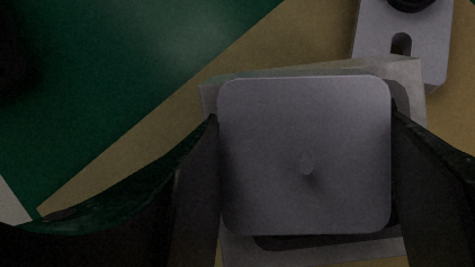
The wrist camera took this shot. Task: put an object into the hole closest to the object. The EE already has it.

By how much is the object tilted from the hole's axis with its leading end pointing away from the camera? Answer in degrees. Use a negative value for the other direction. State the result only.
0
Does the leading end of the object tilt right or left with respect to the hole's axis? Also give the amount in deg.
Right, 1°
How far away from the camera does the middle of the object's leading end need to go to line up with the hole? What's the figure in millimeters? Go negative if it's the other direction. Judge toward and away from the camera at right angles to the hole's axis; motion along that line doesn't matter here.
+14.3
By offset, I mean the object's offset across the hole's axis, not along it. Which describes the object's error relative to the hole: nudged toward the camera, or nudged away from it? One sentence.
It's nudged toward the camera.
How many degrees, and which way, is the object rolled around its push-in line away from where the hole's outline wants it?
5° clockwise.
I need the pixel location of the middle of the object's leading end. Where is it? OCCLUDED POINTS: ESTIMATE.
(302, 140)
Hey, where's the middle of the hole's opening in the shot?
(328, 167)
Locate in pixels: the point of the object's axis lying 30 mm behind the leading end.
(306, 166)
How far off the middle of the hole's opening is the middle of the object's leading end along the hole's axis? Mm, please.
4.7 mm
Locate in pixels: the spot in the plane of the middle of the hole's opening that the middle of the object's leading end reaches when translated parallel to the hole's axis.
(301, 137)
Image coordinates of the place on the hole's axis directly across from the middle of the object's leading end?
(330, 170)
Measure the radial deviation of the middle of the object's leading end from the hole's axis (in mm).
15.6 mm
